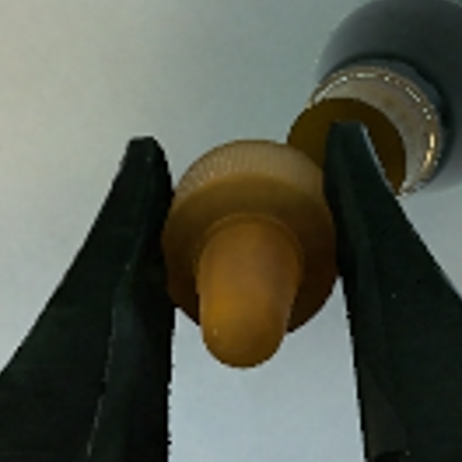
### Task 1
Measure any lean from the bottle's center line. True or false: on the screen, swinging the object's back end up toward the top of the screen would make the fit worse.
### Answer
False
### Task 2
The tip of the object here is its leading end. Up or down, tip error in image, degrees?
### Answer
Up 2°
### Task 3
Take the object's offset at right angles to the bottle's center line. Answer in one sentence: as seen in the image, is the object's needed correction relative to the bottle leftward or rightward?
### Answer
Its needed correction is rightward.
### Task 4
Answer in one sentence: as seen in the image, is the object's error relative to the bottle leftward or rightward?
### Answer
Its error is leftward.
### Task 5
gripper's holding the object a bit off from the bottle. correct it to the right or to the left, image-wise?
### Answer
to the right
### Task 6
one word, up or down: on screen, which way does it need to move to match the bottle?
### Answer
up
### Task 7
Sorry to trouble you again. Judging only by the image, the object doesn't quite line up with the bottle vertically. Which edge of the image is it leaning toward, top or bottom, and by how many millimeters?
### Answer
Bottom, 6.9 mm
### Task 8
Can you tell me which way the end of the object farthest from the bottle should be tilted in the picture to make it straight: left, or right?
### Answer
Left
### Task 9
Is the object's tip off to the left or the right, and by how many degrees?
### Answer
The left, 19°
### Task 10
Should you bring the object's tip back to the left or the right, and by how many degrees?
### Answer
The right, 19°
